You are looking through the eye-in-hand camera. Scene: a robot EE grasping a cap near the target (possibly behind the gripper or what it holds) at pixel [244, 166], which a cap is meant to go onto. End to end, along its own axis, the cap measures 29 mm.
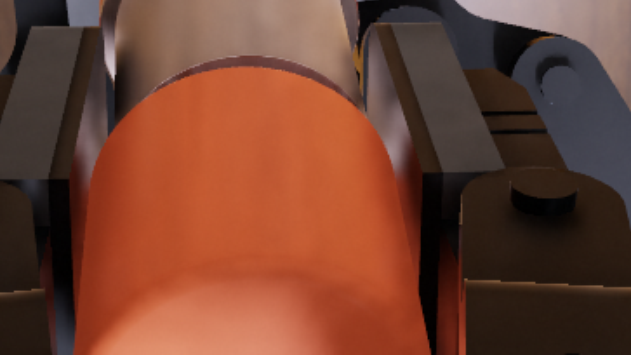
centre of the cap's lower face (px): [243, 202]
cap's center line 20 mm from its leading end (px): [251, 343]
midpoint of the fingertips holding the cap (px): [238, 142]
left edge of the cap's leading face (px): [89, 217]
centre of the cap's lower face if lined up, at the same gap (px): [249, 209]
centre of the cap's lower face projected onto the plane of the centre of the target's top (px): [239, 160]

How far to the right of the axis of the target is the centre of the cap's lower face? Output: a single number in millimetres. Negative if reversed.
-0.5

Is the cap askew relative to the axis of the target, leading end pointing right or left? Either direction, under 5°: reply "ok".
ok

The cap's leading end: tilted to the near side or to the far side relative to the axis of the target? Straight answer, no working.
far side

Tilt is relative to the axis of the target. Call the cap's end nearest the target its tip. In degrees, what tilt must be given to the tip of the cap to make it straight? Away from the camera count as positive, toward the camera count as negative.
-5°

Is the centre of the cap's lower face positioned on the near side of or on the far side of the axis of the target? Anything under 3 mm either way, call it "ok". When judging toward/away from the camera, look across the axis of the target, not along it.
ok

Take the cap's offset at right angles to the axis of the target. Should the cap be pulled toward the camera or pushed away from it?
pushed
